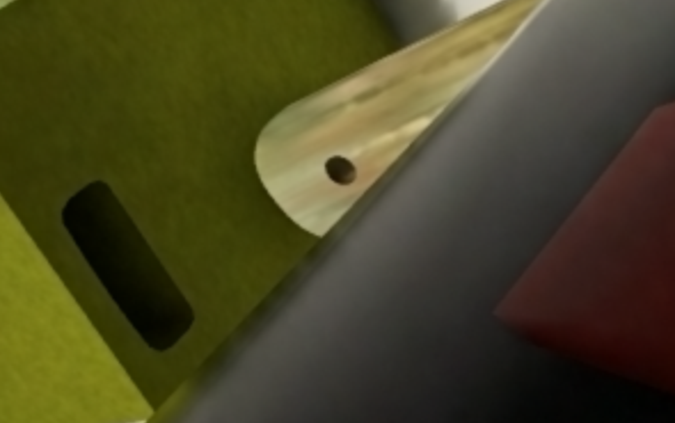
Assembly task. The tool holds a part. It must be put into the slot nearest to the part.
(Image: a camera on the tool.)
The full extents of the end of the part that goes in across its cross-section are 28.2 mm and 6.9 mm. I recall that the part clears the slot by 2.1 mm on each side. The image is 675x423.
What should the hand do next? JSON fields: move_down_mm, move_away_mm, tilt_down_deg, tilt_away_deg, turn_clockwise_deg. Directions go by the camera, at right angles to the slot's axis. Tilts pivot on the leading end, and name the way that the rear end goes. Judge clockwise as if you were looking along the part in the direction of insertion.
{"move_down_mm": 4.9, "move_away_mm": -21.0, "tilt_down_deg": 8, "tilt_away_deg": 1, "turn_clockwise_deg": 0}
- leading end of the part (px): (282, 194)
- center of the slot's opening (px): (128, 267)
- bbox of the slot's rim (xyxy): [62, 182, 193, 349]
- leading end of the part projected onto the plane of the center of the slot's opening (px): (219, 213)
